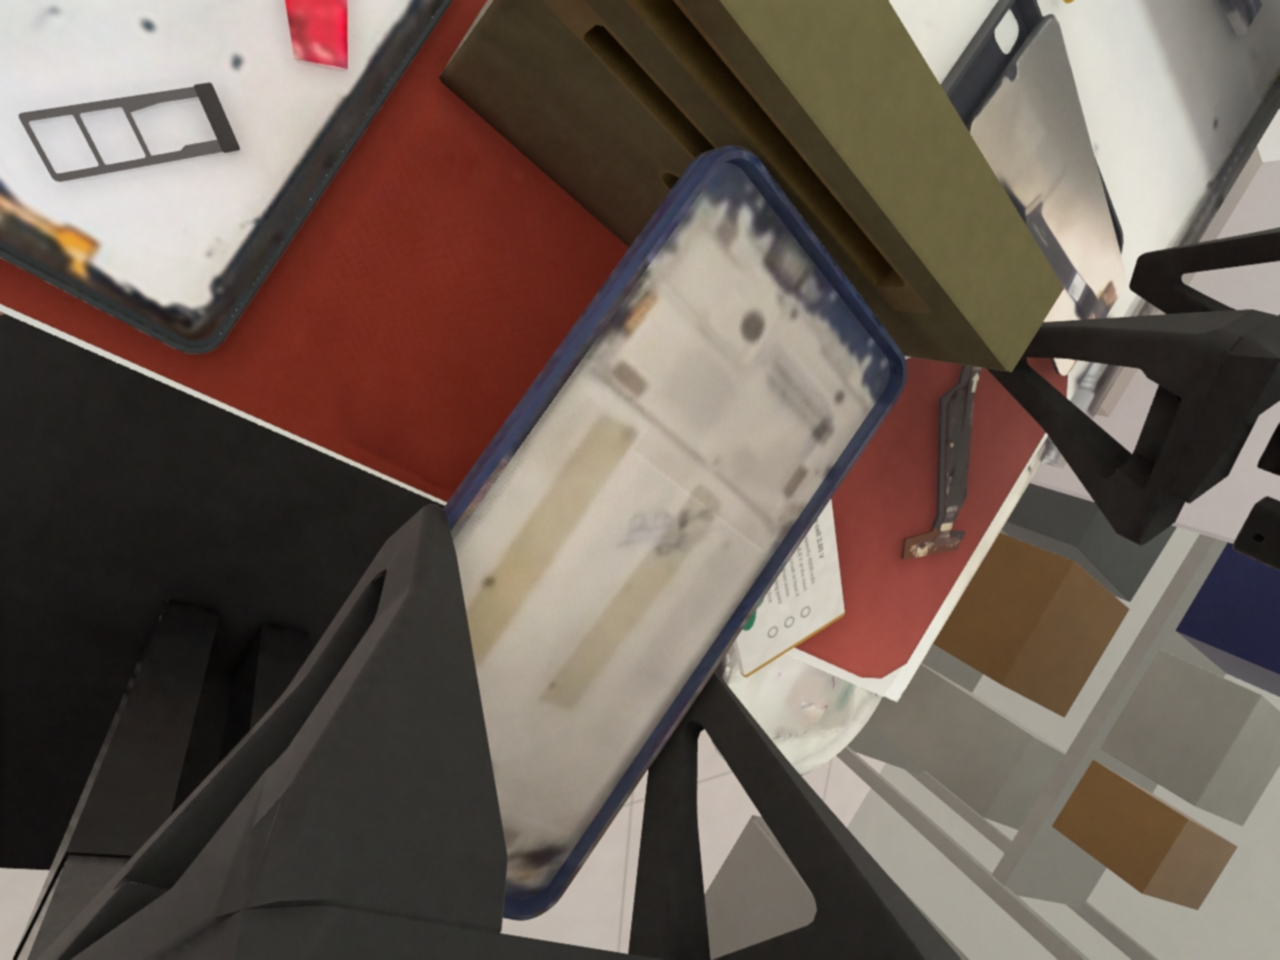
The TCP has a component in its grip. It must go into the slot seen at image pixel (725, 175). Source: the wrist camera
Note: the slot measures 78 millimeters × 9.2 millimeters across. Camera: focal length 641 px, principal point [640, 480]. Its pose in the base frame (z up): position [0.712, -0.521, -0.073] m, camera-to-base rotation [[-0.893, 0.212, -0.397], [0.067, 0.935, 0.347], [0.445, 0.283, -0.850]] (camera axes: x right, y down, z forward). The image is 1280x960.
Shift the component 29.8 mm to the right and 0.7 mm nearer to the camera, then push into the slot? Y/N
No. That move goes the wrong way. Tilt the component's tail end 2.8° to the right and 3.2° further from the camera, pivoting on its leading end. Move the component 29.8 mm to the left and 0.7 mm nearer to the camera. Then guide it straight in.

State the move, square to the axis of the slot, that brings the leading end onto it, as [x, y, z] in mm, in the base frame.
[19.8, -17.1, -14.3]

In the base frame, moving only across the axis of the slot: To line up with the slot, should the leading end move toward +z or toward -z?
-z

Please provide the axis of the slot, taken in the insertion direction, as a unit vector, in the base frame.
[-0.65, -0.76, 0.00]

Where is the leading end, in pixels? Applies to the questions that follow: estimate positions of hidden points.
[829, 264]

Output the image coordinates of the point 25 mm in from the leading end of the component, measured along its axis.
[766, 356]

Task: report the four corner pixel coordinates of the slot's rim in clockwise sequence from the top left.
[581, 37], [599, 21], [839, 285], [814, 284]

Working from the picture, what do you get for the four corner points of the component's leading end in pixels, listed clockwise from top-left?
[724, 146], [750, 138], [913, 361], [887, 357]

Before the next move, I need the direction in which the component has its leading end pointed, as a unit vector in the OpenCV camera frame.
[0.57, -0.82, 0.06]

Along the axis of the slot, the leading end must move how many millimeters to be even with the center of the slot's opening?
3.7 mm

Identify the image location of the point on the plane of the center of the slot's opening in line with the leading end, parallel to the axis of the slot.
[838, 250]

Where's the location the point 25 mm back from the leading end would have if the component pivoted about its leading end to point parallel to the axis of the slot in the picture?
[769, 360]

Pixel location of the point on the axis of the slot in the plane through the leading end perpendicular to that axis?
[716, 189]
